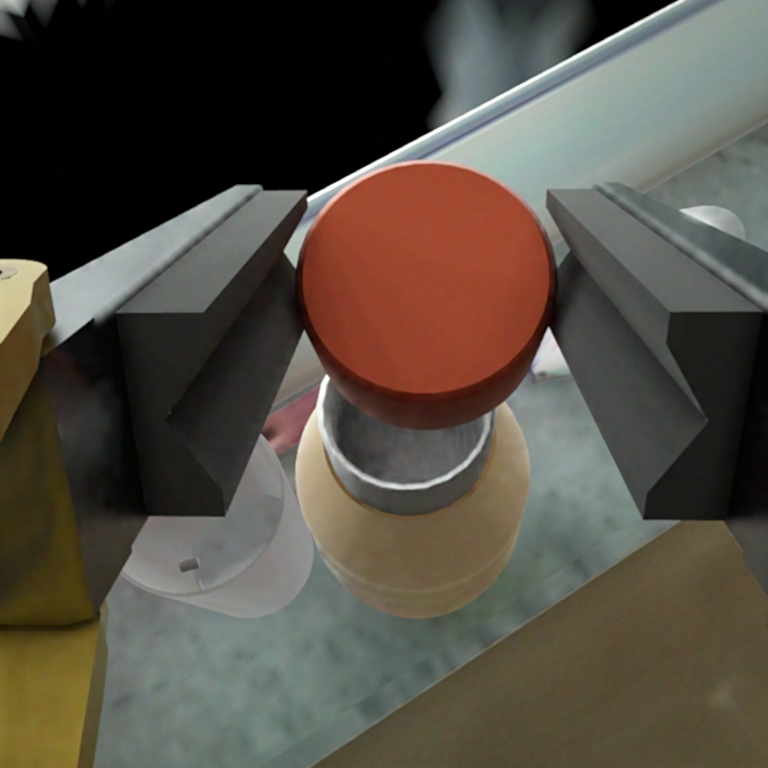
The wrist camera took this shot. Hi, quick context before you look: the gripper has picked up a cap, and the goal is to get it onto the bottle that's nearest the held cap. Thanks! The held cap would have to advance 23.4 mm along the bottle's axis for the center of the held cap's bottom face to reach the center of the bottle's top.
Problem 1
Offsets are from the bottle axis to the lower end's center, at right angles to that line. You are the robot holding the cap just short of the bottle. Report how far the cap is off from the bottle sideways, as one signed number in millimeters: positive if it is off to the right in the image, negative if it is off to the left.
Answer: +4 mm
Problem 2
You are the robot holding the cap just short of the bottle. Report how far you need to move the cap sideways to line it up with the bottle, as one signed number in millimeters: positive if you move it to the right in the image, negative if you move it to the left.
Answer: -4 mm
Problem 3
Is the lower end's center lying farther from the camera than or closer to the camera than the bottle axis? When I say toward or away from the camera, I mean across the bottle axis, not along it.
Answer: farther
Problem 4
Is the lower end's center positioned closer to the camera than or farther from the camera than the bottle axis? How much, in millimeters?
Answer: farther, 7 mm
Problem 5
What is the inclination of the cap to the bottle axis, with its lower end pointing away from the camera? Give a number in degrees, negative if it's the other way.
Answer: 8.0
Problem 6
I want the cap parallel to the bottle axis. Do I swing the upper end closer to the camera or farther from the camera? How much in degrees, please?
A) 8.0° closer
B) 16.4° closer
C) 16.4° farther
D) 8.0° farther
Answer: D
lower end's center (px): (426,318)
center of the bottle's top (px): (406,406)
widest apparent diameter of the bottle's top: 181 px
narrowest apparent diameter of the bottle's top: 168 px
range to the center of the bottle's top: 15.6 cm
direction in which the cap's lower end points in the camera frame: [0.06, 0.25, 0.97]
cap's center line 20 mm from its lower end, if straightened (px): (426,257)
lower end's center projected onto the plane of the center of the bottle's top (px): (426,371)
